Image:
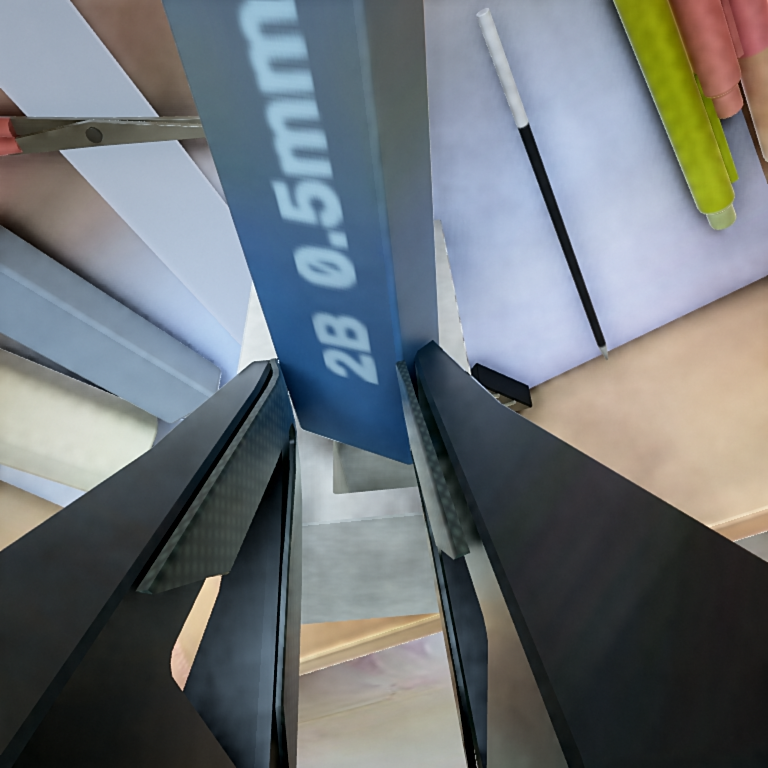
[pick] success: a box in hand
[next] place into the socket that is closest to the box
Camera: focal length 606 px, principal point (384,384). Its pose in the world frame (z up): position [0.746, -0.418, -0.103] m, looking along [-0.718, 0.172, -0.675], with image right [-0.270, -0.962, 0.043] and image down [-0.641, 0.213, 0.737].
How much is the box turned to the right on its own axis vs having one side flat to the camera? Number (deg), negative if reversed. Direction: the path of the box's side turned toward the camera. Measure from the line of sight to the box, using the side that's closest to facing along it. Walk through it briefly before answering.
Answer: Across its leading end, its midline runs from (317,403) to (429,437)
Square to the camera, that would run from (309,431) to (432,408)
So it's rolled about 34° to the left
Final answer: -34
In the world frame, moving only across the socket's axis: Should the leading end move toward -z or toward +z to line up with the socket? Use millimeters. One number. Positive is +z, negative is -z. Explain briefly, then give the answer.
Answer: Move to the right ≈ 2.4 mm, along [-0.16, -0.98, -0.11]
Move further from the camera ≈ 1.0 mm, along [0.02, 0.10, -0.99]
z: 2.4 × -0.11 + 1.0 × -0.99 = -1.3 mm
Final answer: -1.3
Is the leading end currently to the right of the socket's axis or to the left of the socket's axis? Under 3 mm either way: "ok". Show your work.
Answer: Leading end at (371,420), socket at (390,457)
Gap along the axis ≈ 14.2 mm
Pushed straight in, it lands at (380,464)
Its miss has a component of 11.7 px to the left
Scale that way ≈ 4.96 px/mm
Offset = 11.7 / 4.96 = 2.4 mm
Final answer: ok
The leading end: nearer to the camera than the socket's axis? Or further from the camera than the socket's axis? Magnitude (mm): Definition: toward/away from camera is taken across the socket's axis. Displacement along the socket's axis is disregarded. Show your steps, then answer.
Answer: Leading end at (371,420), socket at (390,457)
Gap along the axis ≈ 14.2 mm
Pushed straight in, it lands at (380,464)
Its miss has a component of 4.1 px nearer to the camera
Scale that way ≈ 4.07 px/mm
Offset = 4.1 / 4.07 = 1.0 mm
Final answer: Nearer, 1.0 mm
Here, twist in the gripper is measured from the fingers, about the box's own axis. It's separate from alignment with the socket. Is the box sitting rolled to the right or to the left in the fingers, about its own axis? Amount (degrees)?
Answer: Left, 29 degrees
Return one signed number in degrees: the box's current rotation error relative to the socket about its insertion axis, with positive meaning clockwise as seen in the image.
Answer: 28
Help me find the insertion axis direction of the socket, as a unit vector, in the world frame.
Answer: [-0.99, 0.17, 0.00]
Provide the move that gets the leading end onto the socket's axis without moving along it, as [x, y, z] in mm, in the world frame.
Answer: [-0.4, -2.2, -1.3]
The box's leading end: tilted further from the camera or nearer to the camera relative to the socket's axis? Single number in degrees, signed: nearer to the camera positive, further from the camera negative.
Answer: 0
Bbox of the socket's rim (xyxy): [332, 423, 453, 494]
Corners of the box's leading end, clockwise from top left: (335,378), (443,409), (413,468), (299,430)
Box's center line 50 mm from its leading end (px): (324,164)
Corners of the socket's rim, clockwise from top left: (333,435), (445,423), (453,483), (332,494)
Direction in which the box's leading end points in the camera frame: [0.10, 0.67, 0.73]
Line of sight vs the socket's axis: 36 degrees
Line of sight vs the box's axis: 40 degrees
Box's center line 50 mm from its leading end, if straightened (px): (321,166)
